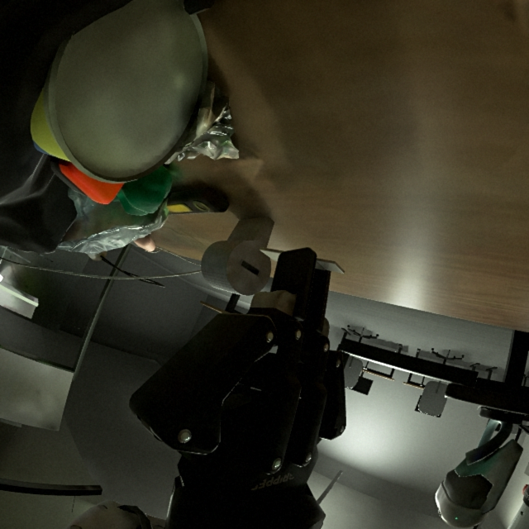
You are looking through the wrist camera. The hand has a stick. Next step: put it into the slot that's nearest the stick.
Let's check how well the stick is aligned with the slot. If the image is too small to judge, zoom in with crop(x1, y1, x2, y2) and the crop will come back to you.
crop(190, 170, 360, 340)
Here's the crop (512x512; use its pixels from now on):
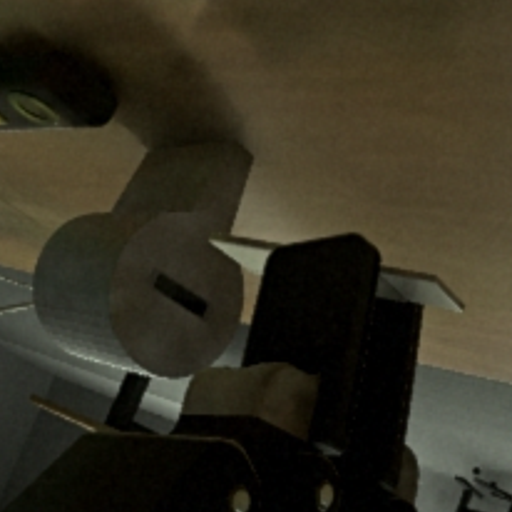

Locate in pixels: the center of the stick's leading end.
[231, 252]

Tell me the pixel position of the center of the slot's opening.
[181, 295]

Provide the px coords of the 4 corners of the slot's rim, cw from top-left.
[159, 272], [208, 303], [202, 318], [152, 287]

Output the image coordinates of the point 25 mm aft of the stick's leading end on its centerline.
[316, 268]

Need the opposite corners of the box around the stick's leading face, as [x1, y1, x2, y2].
[205, 230, 254, 272]

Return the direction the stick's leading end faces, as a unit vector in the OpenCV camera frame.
[-0.65, -0.16, 0.75]

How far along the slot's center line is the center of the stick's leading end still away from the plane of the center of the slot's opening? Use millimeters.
25 mm

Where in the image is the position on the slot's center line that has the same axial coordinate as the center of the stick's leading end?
[249, 303]

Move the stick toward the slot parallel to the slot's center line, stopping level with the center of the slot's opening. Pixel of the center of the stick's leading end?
[163, 249]

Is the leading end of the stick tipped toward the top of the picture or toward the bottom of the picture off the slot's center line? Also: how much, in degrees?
5° up

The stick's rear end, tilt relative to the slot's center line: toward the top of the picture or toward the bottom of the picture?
down

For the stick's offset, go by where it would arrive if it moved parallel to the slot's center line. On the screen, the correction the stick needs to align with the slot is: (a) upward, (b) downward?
(b) downward

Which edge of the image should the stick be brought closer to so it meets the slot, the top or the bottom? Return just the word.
bottom

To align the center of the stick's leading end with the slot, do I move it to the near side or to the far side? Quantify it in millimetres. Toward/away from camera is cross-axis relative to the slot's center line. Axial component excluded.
6 mm to the far side

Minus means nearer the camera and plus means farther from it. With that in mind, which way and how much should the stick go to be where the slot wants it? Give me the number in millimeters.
+6 mm

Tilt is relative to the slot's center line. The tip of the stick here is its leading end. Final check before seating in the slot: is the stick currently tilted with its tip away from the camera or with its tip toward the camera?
It is tilted with its tip 2° toward the camera.

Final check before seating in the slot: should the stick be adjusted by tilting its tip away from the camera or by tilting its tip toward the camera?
It should be adjusted by tilting its tip 2° away from the camera.
